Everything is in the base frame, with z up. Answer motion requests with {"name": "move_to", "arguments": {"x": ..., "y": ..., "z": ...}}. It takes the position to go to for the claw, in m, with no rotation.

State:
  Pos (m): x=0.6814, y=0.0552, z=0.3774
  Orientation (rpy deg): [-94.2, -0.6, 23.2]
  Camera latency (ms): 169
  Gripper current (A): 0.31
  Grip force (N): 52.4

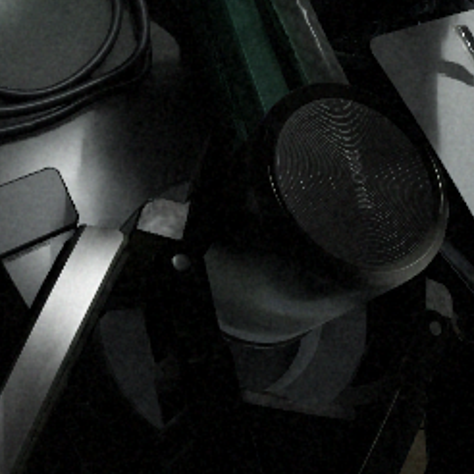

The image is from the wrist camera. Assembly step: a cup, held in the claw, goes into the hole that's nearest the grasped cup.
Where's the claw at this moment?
x=0.6814, y=0.0552, z=0.3774

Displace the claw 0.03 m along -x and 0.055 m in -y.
{"name": "move_to", "arguments": {"x": 0.6514, "y": 0.0002, "z": 0.3774}}
